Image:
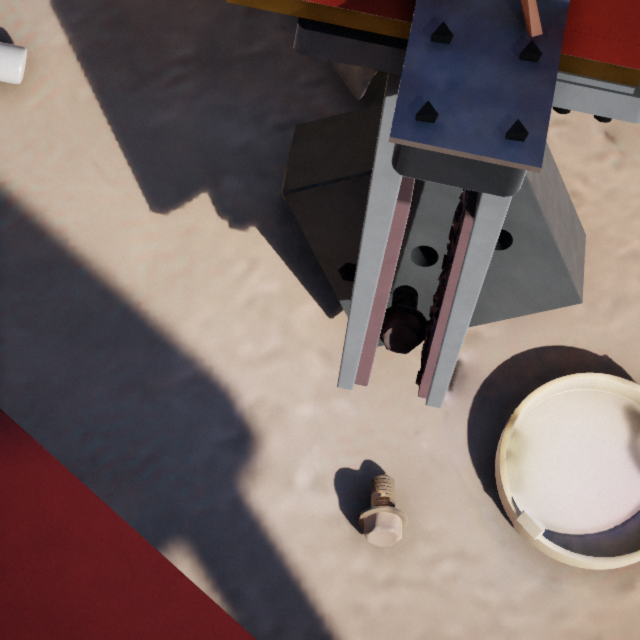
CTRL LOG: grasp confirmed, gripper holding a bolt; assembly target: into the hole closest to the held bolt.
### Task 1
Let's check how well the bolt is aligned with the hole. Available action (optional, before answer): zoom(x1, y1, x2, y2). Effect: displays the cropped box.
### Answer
zoom(320, 220, 500, 400)
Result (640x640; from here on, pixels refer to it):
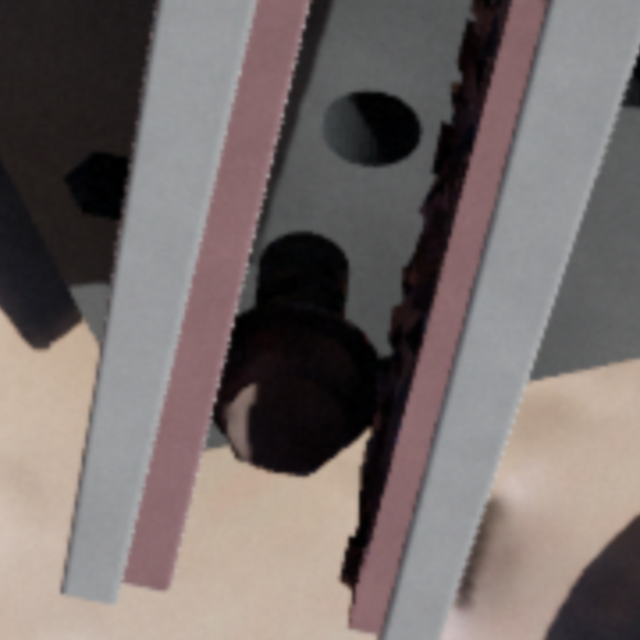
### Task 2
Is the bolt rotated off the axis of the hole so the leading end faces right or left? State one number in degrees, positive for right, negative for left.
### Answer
-1
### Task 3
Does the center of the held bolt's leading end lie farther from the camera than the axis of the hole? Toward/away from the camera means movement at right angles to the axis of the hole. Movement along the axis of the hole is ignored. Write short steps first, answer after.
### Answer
Leading end at (304, 264), hole at (371, 128)
Gap along the axis ≈ 10.2 mm
Pushed straight in, it lands at (318, 157)
Its miss has a component of 35.2 px farther from the camera
Scale that way ≈ 11.52 px/mm
Offset = 35.2 / 11.52 = 3.1 mm
Answer: yes
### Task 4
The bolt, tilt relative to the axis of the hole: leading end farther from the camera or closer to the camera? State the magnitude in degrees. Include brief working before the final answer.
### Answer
If it were straight, the bolt would be seen about 43° from end-on
It's seen about 33° from end-on
Its back end leans 43 - 33 = 10° closer to the camera, so its leading end points farther from the camera
Answer: 10° farther
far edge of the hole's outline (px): (366, 166)
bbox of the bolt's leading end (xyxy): [259, 226, 349, 302]
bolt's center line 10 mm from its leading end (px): (294, 351)
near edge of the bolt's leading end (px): (309, 226)
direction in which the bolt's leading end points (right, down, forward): [0.09, -0.55, 0.83]
